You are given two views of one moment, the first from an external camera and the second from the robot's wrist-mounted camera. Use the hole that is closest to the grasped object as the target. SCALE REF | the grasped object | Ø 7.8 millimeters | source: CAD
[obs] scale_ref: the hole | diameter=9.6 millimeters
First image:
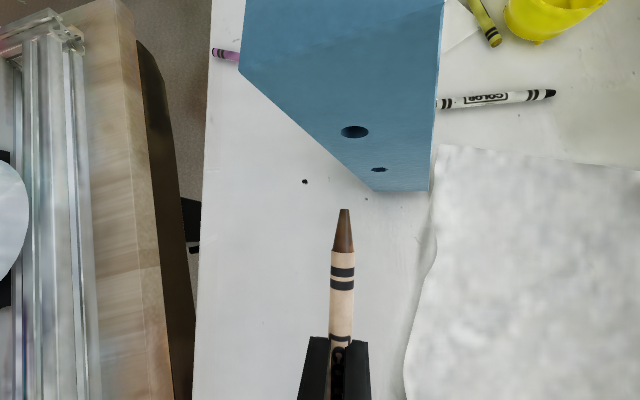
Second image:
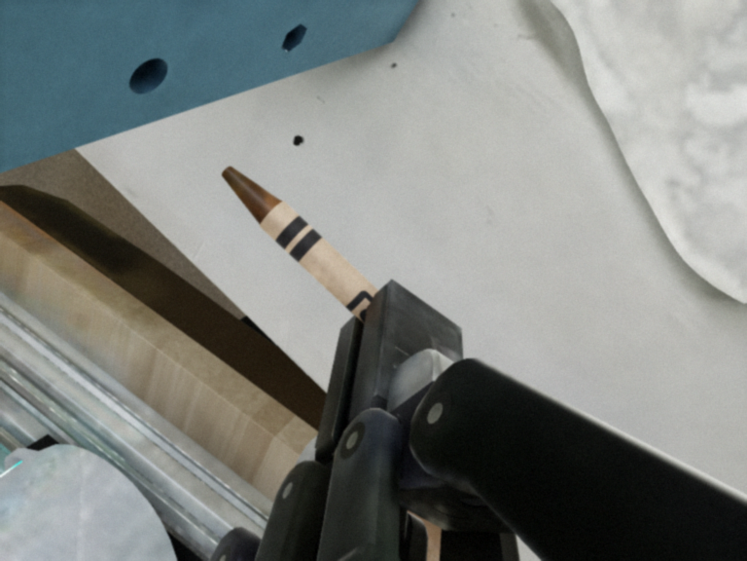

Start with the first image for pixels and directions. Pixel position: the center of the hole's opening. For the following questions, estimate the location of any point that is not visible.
(354, 132)
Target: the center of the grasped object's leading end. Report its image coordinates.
(344, 208)
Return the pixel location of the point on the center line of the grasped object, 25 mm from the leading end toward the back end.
(341, 285)
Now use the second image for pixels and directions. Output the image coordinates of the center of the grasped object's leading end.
(225, 170)
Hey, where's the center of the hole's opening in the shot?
(149, 76)
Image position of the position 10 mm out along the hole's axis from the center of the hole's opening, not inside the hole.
(179, 109)
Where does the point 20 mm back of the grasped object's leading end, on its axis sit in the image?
(293, 233)
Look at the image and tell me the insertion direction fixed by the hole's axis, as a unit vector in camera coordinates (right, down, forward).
[-0.68, -0.73, 0.05]
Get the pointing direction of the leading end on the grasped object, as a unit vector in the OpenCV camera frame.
[-0.73, -0.69, -0.06]
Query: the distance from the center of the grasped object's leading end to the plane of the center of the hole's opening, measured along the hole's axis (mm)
26.1
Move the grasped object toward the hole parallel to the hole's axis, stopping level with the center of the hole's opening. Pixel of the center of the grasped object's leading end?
(146, 84)
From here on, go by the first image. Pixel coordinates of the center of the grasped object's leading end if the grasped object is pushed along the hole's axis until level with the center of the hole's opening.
(347, 133)
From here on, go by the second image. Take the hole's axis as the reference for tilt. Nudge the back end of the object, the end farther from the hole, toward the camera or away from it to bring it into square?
Toward the camera
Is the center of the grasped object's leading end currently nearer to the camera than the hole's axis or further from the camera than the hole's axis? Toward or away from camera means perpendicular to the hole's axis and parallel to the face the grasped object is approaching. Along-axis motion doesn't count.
further
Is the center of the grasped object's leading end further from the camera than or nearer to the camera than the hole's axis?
further
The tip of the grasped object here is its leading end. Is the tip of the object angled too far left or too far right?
Too far left
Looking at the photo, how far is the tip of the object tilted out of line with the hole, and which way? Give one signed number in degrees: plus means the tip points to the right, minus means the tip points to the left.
-4°
